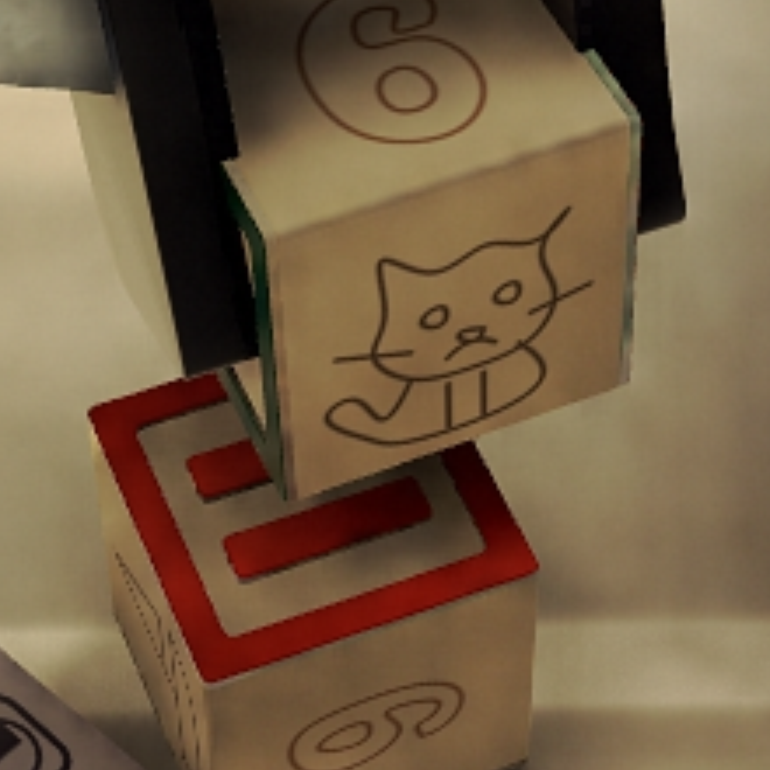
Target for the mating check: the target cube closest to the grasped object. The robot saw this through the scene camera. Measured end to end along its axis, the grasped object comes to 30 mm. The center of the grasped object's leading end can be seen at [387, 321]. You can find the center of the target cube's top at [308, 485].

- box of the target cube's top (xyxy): [82, 302, 544, 687]
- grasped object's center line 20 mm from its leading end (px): [380, 147]
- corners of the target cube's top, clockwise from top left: [82, 405], [404, 302], [544, 568], [203, 687]
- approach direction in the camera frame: [0.01, 0.64, 0.77]
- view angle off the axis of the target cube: 35.7°
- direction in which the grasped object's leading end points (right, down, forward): [0.03, 0.68, 0.73]
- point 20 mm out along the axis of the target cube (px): [301, 334]
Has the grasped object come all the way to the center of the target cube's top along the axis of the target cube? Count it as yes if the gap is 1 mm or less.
no
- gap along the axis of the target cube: 8.9 mm
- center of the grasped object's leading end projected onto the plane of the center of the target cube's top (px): [388, 387]
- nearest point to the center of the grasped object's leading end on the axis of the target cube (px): [305, 420]
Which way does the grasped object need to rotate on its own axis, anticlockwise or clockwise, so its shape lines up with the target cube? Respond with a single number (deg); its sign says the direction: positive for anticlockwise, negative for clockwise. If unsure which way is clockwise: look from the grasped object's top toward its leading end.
-1.1
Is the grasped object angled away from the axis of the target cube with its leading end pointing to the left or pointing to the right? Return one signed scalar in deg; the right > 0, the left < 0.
1.0
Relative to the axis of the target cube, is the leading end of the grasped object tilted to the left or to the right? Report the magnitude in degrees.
right, 1.0°
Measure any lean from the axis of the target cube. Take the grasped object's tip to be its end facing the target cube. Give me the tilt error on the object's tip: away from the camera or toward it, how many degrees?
Toward the camera, 3.6°
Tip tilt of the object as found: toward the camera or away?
As found, the tip is tilted 3.6° toward the camera.
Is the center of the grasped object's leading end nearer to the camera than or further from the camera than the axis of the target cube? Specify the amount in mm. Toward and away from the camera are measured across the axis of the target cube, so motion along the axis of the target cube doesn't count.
further, 9.9 mm
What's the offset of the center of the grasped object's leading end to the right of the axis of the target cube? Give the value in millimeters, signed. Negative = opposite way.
6.9
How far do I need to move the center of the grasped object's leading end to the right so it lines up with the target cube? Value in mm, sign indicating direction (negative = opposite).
-6.9
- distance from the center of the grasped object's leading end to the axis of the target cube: 12.1 mm
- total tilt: 3.8°
